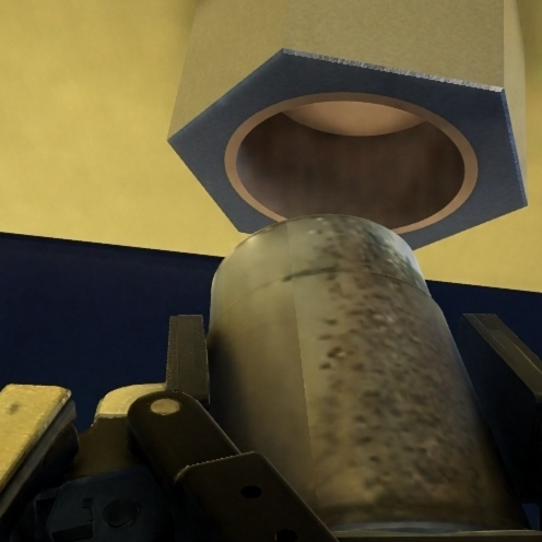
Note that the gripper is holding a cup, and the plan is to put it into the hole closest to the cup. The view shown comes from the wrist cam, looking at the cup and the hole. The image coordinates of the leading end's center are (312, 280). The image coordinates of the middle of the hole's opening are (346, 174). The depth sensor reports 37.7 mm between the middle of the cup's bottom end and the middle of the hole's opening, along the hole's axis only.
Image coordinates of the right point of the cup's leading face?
(415, 275)
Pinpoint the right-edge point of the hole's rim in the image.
(464, 185)
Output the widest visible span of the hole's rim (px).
228
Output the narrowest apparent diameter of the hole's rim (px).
130
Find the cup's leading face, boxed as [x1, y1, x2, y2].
[213, 210, 414, 338]
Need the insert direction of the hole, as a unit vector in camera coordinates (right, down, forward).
[0.17, -0.88, 0.44]
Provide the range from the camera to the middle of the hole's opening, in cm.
21.3 cm
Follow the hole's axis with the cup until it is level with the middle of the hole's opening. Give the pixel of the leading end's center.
(327, 150)
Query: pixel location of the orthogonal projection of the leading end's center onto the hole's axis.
(333, 301)
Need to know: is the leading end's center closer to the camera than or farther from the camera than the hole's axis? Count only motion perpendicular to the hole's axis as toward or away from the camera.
Closer
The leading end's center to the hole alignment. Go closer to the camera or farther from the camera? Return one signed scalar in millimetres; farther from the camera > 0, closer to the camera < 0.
+10
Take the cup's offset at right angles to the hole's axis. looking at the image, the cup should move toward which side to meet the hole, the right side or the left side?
the right side
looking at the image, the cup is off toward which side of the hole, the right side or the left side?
the left side
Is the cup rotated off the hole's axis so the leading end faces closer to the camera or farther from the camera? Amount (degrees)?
12.4° farther
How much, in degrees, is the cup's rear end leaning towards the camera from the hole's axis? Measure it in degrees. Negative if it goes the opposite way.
+12.4
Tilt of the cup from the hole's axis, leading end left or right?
Left
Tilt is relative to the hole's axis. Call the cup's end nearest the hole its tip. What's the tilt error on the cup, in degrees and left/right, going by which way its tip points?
11.9° left
